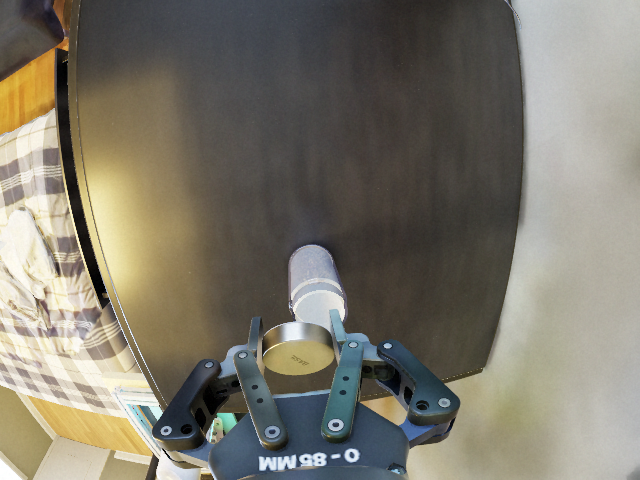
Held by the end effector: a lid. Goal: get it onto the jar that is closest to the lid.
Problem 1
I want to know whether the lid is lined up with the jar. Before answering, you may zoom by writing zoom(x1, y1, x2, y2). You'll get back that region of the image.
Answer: zoom(180, 230, 370, 420)
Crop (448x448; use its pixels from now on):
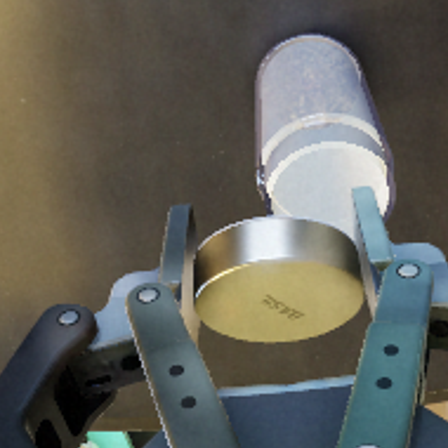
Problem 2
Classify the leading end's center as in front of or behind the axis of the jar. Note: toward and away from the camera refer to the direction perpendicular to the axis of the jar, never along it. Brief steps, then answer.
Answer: Leading end at (276,263), jar at (326,178)
Gap along the axis ≈ 35.9 mm
Pushed straight on, it lands at (272,192)
Its miss has a component of 8.3 px away from the viewer
Scale that way ≈ 2.67 px/mm
Offset = 8.3 / 2.67 = 3.1 mm
=> behind
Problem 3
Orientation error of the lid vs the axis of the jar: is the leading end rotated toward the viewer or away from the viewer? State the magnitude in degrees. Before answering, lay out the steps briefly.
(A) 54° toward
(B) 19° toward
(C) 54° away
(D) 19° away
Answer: If it were straight, the lid would be seen about 39° from end-on
It's seen about 58° from end-on
Its tail end leans 58 - 39 = 19° away from the viewer, so its leading end points toward the viewer
=> B
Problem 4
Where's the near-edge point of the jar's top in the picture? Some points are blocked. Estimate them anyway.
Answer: (321,118)
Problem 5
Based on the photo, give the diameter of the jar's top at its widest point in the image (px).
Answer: 136 px
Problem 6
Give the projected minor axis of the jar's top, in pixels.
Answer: 112 px
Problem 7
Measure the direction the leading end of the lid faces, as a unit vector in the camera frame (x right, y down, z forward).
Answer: [-0.12, -0.61, 0.78]
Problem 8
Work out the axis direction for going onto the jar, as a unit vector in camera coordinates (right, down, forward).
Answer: [-0.10, -0.33, 0.94]
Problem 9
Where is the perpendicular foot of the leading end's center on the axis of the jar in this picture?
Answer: (339,247)
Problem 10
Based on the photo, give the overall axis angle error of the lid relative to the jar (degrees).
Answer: 19°
